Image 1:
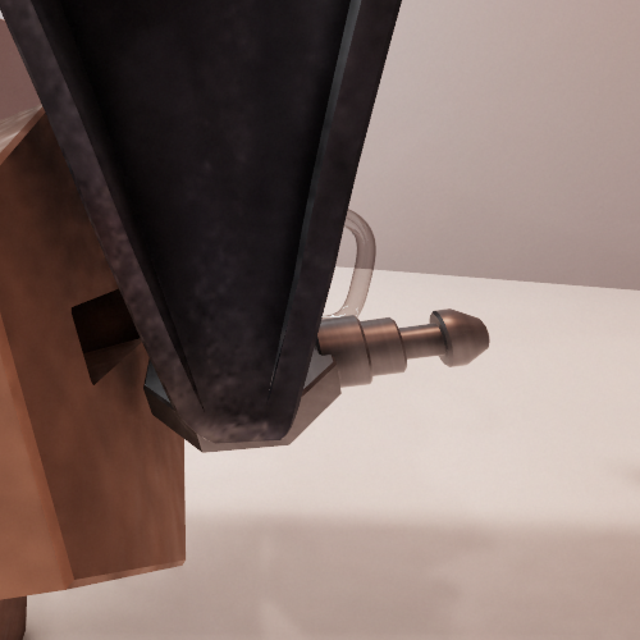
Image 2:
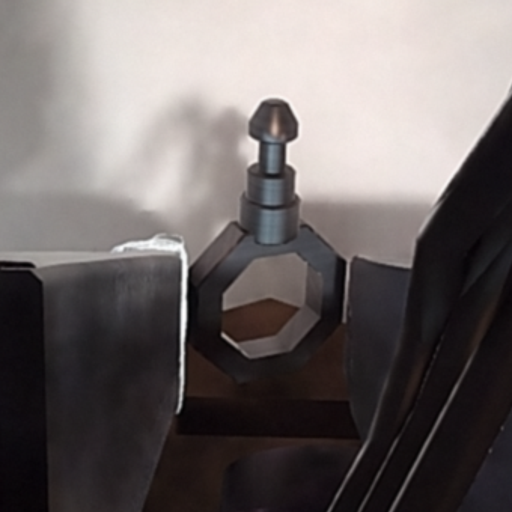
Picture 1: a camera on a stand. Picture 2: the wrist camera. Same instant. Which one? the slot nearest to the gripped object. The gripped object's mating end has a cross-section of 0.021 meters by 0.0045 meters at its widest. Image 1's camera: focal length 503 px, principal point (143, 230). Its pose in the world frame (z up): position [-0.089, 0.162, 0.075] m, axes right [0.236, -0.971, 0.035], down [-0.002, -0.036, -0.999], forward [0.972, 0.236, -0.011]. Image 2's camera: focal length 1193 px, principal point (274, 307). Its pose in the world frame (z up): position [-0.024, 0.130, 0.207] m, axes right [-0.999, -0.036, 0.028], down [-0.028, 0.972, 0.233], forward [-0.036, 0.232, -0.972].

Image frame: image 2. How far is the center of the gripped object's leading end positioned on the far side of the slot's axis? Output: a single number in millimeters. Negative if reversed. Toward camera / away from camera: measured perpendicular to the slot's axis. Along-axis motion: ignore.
7
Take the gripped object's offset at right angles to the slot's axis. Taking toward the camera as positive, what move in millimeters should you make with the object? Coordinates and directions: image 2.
7 mm
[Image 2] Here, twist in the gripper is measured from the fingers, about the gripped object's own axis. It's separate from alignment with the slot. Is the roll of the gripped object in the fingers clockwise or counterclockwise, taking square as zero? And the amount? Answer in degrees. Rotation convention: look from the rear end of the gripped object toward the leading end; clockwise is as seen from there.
24° counterclockwise
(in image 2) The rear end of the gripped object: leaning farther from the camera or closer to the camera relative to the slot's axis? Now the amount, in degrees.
6° farther
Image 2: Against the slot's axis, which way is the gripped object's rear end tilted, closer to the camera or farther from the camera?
farther
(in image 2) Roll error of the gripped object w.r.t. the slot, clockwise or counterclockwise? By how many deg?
25° counterclockwise
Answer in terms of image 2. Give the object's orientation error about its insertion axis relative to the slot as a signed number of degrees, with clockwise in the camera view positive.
-25°
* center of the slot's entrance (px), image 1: (116, 324)
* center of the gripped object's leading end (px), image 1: (152, 376)
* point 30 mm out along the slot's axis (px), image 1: (370, 254)
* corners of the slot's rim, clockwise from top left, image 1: (69, 308), (133, 282), (148, 335), (92, 386)
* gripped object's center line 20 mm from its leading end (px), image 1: (321, 354)
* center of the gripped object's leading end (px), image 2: (262, 370)
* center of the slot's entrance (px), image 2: (271, 417)
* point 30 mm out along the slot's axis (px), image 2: (282, 209)
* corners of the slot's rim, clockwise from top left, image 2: (177, 396), (365, 401), (369, 439), (173, 434)
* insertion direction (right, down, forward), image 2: [-0.04, 0.84, 0.54]
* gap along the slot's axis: 2 mm
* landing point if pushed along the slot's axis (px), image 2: (261, 383)
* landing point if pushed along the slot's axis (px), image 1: (136, 379)
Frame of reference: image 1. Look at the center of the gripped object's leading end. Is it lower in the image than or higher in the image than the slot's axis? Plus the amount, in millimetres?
7 mm lower
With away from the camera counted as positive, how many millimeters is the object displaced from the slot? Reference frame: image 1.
2 mm
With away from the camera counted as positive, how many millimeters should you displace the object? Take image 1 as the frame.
-2 mm
